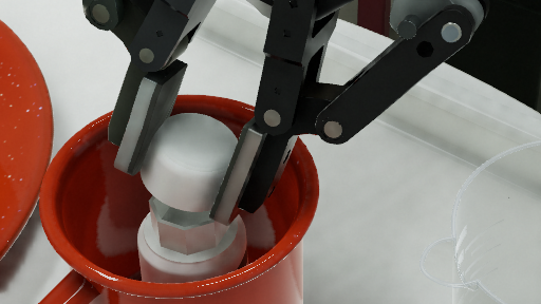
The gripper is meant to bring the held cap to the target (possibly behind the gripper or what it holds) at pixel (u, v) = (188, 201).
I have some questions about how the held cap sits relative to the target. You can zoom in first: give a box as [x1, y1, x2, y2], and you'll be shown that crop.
[80, 120, 260, 300]
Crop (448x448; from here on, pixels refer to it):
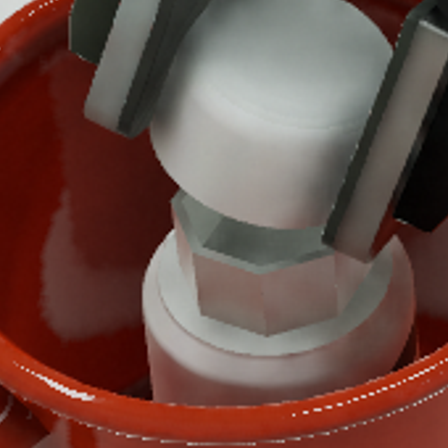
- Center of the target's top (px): (270, 203)
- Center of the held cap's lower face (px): (269, 138)
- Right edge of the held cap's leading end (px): (386, 148)
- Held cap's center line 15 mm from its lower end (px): (292, 58)
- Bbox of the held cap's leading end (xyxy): [149, 52, 387, 228]
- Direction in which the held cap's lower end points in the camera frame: [-0.24, 0.70, 0.68]
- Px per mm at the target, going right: 7.5
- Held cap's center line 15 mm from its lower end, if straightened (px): (260, 55)
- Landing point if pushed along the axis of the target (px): (274, 195)
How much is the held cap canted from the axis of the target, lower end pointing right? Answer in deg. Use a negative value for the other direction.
-16
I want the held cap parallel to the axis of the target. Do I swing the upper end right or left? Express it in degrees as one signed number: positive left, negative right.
16
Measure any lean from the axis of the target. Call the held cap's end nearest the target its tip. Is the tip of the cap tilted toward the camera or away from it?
away
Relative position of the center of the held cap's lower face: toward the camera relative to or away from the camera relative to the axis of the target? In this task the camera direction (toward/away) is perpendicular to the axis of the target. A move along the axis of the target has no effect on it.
Away
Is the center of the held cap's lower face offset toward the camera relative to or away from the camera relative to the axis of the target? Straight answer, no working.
Away
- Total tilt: 16 deg
